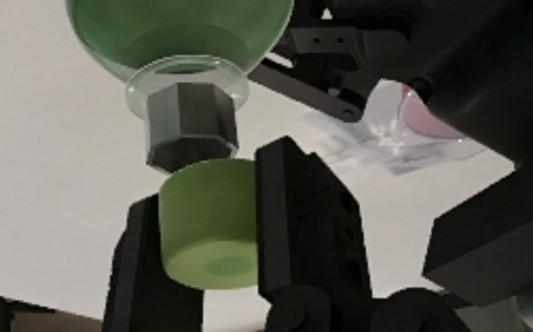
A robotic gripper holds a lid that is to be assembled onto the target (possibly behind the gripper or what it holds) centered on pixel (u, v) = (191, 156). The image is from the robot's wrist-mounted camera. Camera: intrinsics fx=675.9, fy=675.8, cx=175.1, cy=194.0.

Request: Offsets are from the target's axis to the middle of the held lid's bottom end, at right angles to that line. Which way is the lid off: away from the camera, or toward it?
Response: toward

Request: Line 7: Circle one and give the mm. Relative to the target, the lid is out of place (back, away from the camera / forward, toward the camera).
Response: Forward, toward the camera, 12 mm

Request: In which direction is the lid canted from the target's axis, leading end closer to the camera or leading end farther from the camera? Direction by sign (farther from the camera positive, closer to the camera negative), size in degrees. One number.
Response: +5

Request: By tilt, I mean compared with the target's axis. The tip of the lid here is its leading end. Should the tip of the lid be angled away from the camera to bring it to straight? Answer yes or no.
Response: no

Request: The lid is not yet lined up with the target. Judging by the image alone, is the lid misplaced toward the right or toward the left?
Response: Toward the right
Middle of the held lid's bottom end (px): x=223, y=193
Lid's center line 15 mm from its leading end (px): x=228, y=253
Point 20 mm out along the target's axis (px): x=197, y=230
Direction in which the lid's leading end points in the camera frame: [-0.04, -0.86, 0.50]

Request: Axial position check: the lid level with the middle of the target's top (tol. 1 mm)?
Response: No
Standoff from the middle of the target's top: 16 mm
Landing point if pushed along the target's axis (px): x=217, y=130
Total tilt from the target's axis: 5°
